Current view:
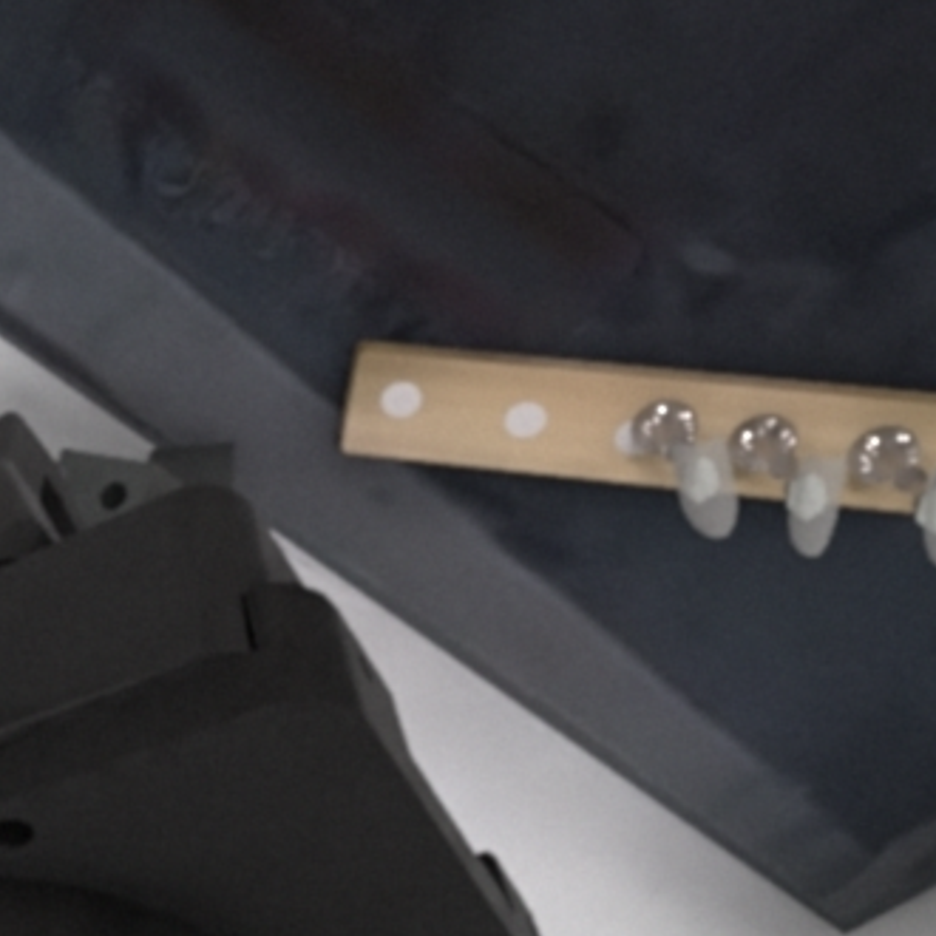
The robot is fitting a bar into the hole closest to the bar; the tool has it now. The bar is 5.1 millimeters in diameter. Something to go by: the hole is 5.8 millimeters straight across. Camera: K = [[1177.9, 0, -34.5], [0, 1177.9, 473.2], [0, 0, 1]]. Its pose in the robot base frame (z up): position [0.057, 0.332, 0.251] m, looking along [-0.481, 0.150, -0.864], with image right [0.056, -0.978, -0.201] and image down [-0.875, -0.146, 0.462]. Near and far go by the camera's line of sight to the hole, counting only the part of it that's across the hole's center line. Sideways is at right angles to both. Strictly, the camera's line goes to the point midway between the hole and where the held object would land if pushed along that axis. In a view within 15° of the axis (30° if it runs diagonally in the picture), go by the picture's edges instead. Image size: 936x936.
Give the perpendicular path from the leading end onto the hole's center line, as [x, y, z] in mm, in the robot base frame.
[2.7, -5.5, 2.2]

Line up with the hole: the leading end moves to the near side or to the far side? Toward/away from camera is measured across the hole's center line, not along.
Near side

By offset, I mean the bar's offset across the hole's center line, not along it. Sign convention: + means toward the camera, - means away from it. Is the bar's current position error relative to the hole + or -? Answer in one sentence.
The error is -.

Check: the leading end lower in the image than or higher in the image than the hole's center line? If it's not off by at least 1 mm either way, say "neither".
Lower

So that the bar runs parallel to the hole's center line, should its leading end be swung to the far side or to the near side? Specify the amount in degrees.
Unclear from this view: probably between 41° to the near side and 2° to the near side. I'd look again from closer, or from another side.
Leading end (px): [54, 478]
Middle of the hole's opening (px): [113, 496]
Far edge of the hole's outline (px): [103, 489]
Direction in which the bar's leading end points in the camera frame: [0.51, 0.31, 0.80]
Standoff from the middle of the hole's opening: 10 mm
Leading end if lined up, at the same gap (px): [84, 475]
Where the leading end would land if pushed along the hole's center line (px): [83, 498]
